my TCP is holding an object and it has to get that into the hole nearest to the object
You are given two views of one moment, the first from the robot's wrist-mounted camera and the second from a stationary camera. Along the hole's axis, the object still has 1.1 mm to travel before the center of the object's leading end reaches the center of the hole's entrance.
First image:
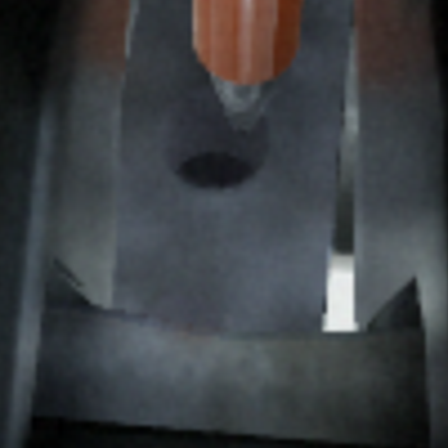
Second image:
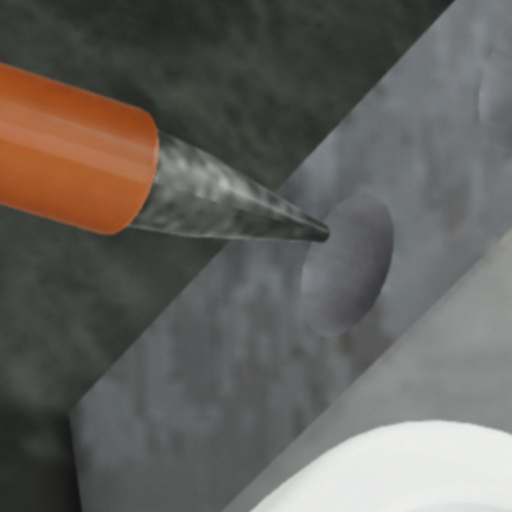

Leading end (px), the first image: [242, 133]
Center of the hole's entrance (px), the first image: [213, 136]
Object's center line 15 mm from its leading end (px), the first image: [244, 73]
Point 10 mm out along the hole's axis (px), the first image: [212, 102]
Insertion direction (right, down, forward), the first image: [0.09, 0.56, 0.82]
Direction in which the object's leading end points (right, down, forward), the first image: [0.08, 0.61, 0.79]
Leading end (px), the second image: [328, 235]
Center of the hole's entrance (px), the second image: [346, 264]
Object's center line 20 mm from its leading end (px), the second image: [148, 179]
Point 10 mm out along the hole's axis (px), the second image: [261, 233]
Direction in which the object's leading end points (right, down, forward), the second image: [0.82, 0.27, 0.51]
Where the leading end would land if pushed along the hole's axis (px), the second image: [336, 238]
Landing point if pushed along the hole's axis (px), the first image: [242, 136]
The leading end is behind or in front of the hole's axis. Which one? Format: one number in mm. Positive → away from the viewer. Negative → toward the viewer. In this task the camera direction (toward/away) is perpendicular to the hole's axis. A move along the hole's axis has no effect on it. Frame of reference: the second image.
+3.1
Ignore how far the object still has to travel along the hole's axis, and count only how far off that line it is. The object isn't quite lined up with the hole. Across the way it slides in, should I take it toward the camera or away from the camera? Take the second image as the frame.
toward
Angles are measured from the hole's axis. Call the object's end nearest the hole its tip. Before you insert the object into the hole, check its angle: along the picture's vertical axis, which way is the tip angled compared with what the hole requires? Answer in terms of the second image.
Up
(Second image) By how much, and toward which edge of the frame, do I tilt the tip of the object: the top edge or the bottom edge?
3° toward the bottom edge
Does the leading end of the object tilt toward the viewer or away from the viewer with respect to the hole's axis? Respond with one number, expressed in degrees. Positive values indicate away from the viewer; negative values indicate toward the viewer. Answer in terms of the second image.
-2
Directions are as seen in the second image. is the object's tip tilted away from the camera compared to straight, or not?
no
